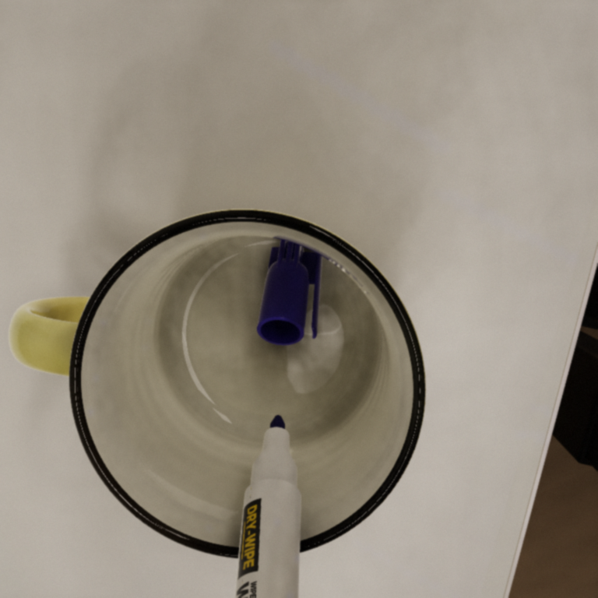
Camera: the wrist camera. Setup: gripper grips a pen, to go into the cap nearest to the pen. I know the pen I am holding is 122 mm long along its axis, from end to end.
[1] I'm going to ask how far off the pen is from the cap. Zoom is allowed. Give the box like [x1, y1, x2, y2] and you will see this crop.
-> [140, 210, 420, 490]
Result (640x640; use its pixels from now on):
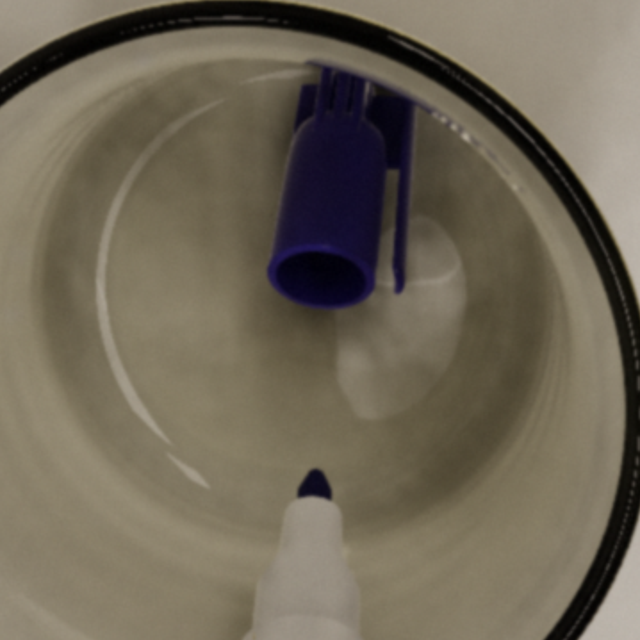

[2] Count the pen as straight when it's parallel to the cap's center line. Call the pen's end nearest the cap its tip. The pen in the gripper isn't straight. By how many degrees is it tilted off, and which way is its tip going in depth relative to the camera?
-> 14°, tip away from the camera

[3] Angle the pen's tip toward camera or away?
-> toward

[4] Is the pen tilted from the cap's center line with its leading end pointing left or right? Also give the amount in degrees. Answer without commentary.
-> left, 3°

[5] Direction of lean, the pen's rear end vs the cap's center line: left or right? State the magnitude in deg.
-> right, 3°

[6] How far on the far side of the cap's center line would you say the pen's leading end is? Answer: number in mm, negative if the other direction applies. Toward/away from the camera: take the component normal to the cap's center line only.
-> -3.4

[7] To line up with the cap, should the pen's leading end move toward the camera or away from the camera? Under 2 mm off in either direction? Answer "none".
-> away
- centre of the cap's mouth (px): (321, 279)
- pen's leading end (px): (316, 471)
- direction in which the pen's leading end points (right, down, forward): [0.02, -0.61, 0.79]
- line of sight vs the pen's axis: 48°
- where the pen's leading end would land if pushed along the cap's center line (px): (342, 267)
